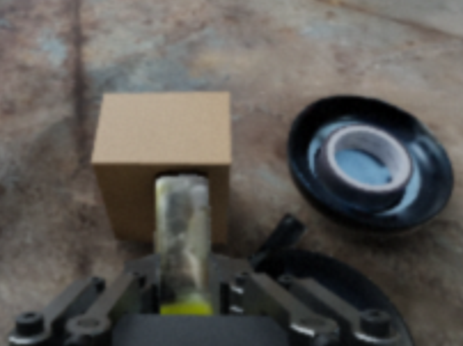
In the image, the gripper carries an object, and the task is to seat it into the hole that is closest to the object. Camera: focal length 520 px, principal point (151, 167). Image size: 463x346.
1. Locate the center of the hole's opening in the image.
(181, 179)
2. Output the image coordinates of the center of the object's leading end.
(181, 180)
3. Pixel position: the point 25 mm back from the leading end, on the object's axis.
(182, 228)
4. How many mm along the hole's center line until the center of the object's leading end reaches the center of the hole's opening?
4.0 mm
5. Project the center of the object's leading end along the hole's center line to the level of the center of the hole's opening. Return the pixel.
(181, 173)
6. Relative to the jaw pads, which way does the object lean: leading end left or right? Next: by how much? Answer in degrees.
0°
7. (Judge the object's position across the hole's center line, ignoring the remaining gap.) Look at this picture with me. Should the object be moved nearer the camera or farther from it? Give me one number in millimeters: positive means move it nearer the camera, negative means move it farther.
-4.2 mm
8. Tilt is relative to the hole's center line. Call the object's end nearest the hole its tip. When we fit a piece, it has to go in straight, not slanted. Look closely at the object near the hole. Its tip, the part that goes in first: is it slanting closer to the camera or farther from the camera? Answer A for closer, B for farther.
A
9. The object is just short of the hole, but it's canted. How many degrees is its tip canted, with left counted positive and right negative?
+5°
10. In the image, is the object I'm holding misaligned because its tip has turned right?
No
